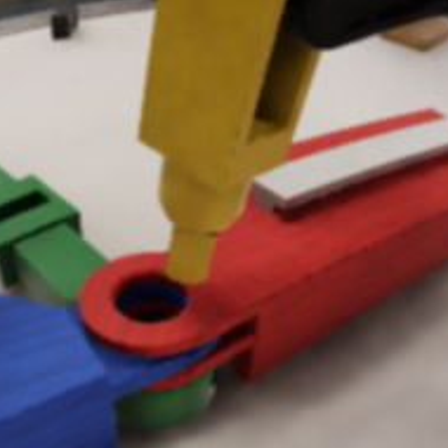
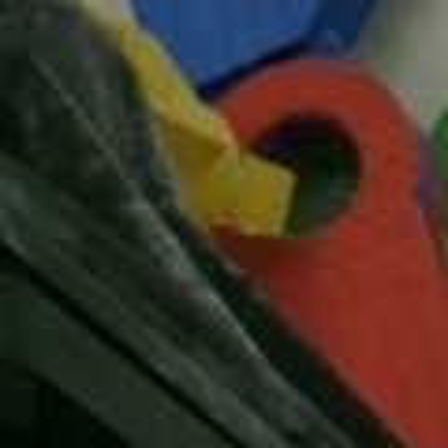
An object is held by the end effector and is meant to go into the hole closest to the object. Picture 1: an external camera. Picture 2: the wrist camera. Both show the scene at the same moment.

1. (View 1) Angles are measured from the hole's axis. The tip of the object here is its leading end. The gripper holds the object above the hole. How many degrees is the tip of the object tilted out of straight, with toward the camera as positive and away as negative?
-4.2°
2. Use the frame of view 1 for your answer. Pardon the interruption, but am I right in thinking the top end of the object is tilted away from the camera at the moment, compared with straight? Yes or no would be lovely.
No
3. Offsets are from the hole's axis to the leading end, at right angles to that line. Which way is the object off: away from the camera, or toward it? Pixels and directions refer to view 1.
toward
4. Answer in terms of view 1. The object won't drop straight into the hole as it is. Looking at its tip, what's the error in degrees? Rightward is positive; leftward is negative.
-7.4°
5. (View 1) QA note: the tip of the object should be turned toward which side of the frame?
Right
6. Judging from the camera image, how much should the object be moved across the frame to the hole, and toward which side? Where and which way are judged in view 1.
8 mm toward the left
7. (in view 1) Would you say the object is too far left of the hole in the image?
No
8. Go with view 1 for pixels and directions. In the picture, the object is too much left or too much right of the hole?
Too much right
